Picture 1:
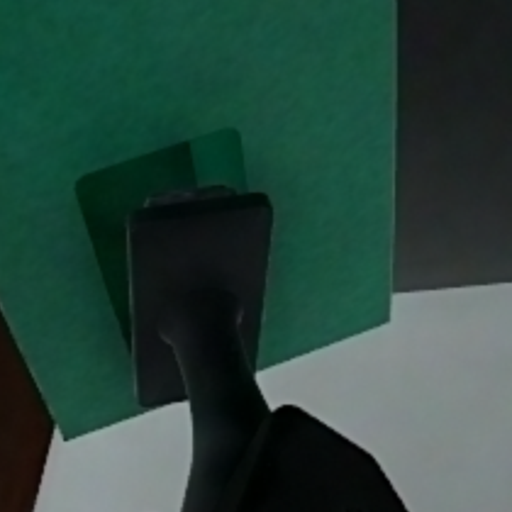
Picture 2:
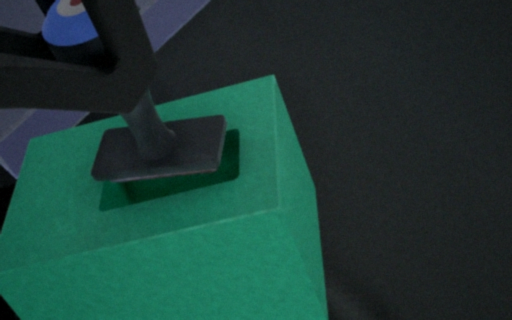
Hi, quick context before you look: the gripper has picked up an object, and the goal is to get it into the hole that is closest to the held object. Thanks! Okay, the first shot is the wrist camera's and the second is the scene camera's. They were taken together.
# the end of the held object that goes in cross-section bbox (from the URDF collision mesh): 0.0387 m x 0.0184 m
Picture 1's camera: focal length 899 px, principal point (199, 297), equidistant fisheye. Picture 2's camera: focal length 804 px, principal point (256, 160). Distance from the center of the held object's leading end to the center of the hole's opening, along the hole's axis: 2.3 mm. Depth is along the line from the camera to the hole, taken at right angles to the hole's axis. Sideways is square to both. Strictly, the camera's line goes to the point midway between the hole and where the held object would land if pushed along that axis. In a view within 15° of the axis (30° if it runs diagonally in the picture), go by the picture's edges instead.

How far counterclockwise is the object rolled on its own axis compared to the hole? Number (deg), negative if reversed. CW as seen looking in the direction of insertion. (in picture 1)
-9.4
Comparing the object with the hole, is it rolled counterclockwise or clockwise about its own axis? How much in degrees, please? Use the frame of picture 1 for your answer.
clockwise, 9.4 deg
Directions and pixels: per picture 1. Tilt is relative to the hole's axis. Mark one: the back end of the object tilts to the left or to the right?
left
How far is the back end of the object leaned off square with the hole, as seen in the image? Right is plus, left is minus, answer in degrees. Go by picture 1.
-5.9°
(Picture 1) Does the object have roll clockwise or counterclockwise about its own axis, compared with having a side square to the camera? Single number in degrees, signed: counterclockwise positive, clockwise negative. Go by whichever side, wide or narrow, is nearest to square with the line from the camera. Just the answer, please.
-12.5
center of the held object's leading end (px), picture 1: (186, 274)
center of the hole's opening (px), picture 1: (181, 263)
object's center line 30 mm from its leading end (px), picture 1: (240, 448)
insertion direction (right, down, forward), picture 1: [-0.32, -0.69, 0.65]
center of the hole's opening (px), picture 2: (170, 169)
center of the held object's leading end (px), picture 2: (167, 163)
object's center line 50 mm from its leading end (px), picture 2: (95, 33)
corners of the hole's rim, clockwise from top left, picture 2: (107, 161), (239, 127), (239, 178), (97, 212)
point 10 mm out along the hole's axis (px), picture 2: (157, 144)
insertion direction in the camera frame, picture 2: [0.30, 0.72, 0.63]
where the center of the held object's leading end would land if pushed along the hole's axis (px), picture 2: (170, 169)
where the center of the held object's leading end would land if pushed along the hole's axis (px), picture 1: (181, 264)
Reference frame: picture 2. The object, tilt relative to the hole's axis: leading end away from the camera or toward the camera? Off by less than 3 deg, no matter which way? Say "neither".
away
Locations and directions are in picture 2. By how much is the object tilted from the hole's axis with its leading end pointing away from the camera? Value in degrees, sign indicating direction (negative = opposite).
5.8
